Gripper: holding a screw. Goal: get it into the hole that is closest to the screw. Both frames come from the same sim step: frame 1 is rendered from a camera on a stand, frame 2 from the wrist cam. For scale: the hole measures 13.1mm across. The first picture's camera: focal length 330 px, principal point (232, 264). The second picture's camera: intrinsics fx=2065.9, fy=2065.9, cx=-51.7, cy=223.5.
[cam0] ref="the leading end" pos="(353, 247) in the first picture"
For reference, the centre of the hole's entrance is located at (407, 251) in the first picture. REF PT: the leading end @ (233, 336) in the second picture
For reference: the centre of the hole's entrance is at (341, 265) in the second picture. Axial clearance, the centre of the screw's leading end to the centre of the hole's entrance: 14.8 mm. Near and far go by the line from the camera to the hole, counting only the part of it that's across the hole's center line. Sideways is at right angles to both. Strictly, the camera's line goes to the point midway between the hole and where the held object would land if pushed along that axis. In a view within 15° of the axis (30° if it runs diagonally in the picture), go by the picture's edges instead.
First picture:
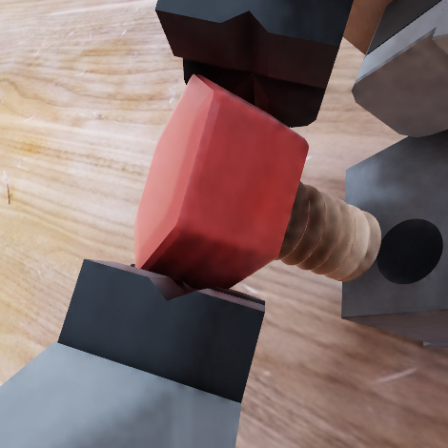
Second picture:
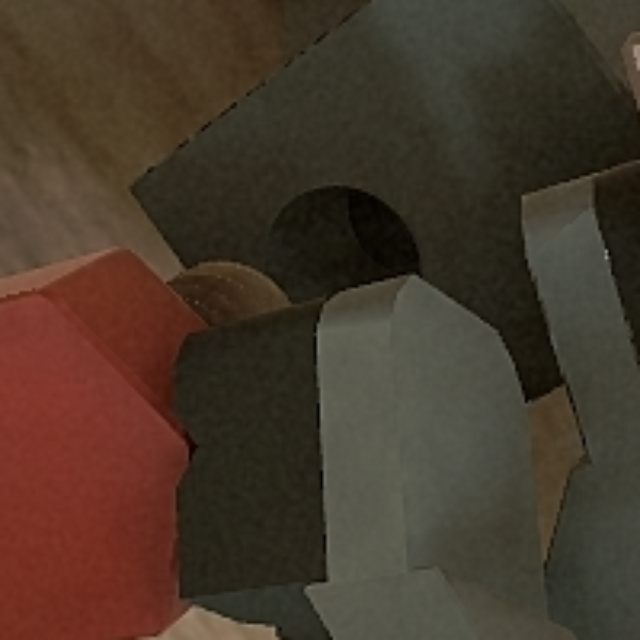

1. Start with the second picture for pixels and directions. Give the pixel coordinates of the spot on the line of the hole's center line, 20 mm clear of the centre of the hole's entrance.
(248, 334)

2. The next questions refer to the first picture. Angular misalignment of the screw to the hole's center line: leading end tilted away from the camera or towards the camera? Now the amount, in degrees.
0°

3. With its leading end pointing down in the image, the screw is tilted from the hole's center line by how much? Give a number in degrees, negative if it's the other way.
-2

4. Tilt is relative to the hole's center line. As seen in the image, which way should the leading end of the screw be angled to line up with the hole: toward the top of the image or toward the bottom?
bottom

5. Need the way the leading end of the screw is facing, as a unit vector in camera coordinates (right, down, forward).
[0.85, 0.25, 0.46]

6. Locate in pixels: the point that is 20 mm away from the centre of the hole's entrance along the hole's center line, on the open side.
(334, 216)

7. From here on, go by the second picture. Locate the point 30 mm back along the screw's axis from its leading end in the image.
(41, 465)

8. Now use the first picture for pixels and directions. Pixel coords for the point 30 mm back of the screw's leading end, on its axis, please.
(190, 183)

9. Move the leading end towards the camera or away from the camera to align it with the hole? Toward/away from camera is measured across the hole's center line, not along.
Away

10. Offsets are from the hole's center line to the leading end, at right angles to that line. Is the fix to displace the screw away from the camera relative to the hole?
Yes

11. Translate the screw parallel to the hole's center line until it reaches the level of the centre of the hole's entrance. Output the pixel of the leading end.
(405, 270)

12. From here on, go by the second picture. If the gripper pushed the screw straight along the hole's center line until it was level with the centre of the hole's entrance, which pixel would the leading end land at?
(302, 285)
